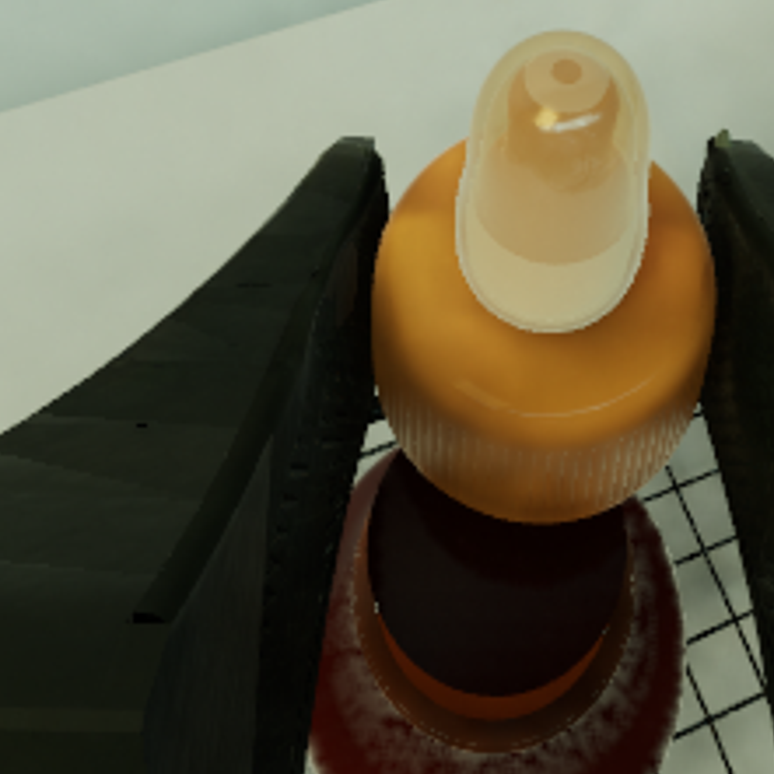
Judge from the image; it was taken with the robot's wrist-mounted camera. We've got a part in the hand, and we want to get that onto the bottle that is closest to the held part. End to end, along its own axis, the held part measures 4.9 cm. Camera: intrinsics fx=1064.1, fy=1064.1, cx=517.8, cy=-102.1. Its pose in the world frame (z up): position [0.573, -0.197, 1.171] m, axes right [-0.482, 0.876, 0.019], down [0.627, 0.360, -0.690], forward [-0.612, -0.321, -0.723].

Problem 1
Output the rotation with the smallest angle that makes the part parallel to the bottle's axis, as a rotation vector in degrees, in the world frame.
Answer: [-1, 1, 0]

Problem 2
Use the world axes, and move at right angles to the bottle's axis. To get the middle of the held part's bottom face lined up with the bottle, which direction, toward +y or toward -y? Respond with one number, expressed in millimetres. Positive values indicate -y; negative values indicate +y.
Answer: -4.1

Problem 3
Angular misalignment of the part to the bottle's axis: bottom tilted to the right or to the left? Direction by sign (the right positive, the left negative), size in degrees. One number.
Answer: 0

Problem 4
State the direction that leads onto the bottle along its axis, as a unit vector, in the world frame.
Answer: [0.00, 0.00, -1.00]

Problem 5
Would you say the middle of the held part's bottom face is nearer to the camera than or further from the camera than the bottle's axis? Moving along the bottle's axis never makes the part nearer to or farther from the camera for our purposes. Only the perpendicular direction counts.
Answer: further

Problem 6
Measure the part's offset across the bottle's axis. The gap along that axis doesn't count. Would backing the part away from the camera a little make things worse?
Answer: Yes

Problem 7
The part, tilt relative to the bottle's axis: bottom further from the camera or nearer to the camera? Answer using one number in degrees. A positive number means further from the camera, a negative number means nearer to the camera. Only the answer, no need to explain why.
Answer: -1

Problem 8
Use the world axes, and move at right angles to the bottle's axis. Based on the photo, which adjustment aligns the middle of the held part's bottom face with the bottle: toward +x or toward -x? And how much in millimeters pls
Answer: 15.4 mm +x
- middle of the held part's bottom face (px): (537, 342)
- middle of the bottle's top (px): (497, 535)
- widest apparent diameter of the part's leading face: 332 px
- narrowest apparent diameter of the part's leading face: 324 px
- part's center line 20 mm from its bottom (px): (544, 248)
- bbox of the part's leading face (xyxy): [374, 195, 700, 525]
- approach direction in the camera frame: [-0.02, 0.69, 0.72]
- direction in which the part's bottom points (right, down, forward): [-0.02, 0.70, 0.71]
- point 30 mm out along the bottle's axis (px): (498, 431)

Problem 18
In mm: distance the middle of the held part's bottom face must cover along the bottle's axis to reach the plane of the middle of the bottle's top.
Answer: Can't tell exactly from nearly end-on: probably 0 to 11 mm. A side view would help.
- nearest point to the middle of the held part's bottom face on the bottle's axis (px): (497, 516)
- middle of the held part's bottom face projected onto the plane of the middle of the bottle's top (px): (535, 366)
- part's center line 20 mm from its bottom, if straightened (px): (545, 252)
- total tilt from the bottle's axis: 1 degree
